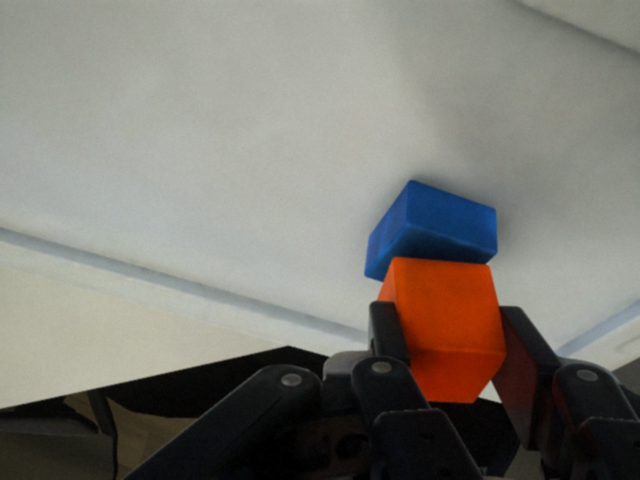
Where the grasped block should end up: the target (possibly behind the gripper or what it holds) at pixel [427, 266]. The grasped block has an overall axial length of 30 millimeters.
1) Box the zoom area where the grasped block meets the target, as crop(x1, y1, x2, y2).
crop(300, 150, 560, 410)
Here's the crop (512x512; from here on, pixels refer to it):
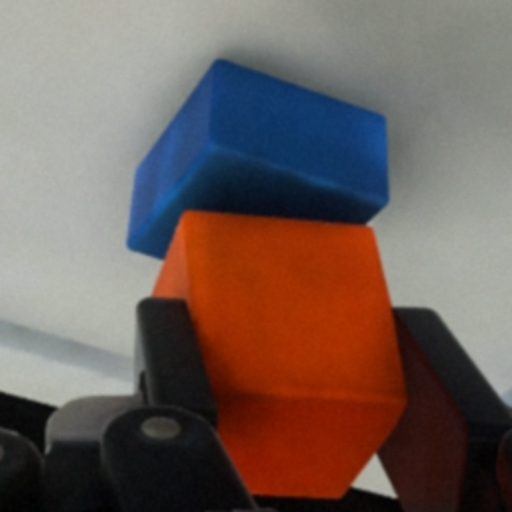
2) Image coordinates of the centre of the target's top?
(251, 230)
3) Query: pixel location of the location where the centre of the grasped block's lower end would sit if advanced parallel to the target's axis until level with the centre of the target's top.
(252, 241)
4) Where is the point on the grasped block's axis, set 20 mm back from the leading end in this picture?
(268, 387)
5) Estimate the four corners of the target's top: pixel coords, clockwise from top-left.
(209, 144), (395, 205), (286, 302), (122, 252)
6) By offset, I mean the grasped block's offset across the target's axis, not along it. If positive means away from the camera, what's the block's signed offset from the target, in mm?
+3.2 mm
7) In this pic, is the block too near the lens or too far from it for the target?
Too far
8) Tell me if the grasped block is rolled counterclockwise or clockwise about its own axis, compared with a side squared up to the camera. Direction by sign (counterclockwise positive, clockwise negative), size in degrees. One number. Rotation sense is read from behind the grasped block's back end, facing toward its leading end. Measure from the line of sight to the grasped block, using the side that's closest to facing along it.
-21.0
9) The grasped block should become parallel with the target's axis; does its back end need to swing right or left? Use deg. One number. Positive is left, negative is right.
8.9
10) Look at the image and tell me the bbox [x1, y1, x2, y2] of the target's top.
[122, 144, 395, 302]
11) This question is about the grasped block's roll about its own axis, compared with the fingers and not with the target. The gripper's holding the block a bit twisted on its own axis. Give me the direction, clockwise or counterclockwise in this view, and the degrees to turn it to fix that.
Counterclockwise, 7.5°
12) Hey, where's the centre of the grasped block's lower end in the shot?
(251, 273)
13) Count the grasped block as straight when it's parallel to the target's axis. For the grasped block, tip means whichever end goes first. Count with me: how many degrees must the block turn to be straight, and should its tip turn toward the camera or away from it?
3.9 degrees, toward the camera.
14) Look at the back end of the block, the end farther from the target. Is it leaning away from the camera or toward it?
Toward it
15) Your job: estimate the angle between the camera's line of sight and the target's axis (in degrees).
56.3
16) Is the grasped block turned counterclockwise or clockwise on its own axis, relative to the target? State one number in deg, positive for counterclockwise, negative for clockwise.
10.8
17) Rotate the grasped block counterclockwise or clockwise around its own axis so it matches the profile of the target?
clockwise
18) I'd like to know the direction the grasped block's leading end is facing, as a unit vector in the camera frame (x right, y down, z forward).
[-0.01, -0.76, 0.65]
